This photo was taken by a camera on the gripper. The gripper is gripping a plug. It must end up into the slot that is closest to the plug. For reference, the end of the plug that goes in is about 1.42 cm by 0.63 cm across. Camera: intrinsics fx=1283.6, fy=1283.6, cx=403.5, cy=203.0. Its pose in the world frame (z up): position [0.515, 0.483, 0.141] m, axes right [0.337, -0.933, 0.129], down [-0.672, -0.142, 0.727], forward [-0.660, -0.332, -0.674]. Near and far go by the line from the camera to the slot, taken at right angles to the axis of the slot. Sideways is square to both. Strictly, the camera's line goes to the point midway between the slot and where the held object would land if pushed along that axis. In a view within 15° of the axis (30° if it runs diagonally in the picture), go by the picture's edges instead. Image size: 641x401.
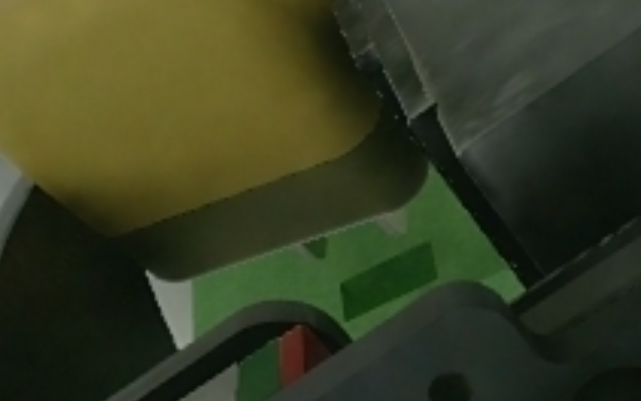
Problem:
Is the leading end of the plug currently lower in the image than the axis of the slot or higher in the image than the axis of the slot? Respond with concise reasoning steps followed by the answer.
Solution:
Leading end at [362, 237], slot at [387, 281]
Gap along the axis ≈ 8.8 mm
Pushed straight in, it lands at [394, 269]
Its miss has a component of 13.2 px toward the top of the picture
Scale that way ≈ 7.09 px/mm
Offset = 13.2 / 7.09 = 1.9 mm
Answer: higher
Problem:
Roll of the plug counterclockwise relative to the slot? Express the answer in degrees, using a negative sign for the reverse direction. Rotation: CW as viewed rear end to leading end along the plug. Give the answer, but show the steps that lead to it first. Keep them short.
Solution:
Across its leading end, its midline runs from [318, 251] to [407, 222]
Matched to the slot, that would run from [318, 258] to [406, 215]
So it's rolled about 10° clockwise
Answer: -10
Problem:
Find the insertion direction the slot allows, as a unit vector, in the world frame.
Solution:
[-0.64, -0.77, 0.00]
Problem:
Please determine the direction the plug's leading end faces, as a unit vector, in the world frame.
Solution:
[-0.65, -0.76, -0.01]
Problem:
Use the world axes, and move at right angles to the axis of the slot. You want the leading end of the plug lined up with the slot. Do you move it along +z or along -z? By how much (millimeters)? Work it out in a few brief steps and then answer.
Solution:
Move toward the bottom of the picture ≈ 1.9 mm, along [-0.68, 0.57, 0.46]
Move to the far side ≈ -0.6 mm, along [-0.35, 0.29, -0.89]
z: 1.9 × 0.46 + -0.6 × -0.89 = 1.4 mm
Answer: +z, 1.4 mm
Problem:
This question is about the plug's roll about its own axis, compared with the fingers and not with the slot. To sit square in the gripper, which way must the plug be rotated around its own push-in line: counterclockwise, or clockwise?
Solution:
It must be rotated counterclockwise, by 21 degrees.
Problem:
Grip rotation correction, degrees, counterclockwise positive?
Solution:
+21°
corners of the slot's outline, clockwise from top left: [339, 283], [430, 239], [437, 279], [344, 323]
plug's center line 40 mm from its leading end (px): [183, 58]
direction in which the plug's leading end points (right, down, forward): [0.49, 0.53, 0.69]
